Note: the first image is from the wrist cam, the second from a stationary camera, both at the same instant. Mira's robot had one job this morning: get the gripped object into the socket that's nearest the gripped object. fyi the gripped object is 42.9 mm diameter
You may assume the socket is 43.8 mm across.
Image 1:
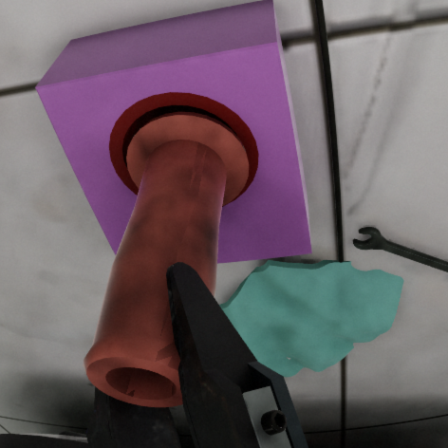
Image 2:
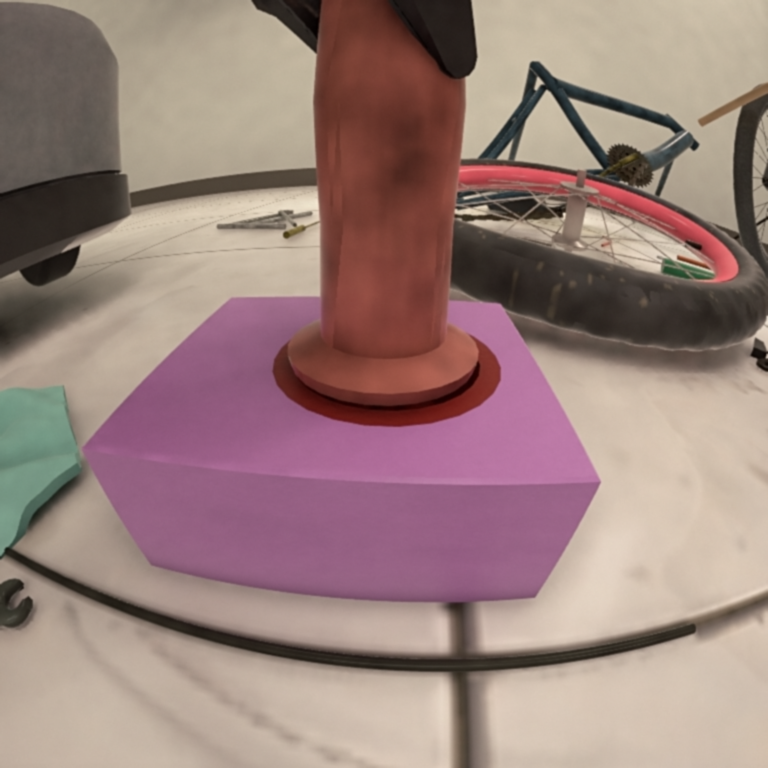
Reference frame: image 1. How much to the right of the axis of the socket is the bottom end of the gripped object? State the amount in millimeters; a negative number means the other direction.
2.2

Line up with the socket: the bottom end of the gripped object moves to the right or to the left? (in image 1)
Left
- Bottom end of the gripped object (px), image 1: (188, 162)
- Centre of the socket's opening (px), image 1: (182, 157)
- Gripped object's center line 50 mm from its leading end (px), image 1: (165, 270)
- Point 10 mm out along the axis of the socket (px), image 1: (178, 175)
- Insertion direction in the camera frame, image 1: [0.13, -0.53, 0.84]
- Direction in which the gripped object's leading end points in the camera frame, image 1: [0.13, -0.52, 0.84]
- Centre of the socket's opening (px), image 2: (387, 356)
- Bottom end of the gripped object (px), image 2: (382, 354)
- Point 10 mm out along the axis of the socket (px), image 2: (388, 317)
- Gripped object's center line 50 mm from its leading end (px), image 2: (388, 125)
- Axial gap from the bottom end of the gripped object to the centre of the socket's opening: 1.7 mm
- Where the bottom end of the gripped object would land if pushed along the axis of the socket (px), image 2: (382, 360)
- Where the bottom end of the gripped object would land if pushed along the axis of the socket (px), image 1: (188, 159)
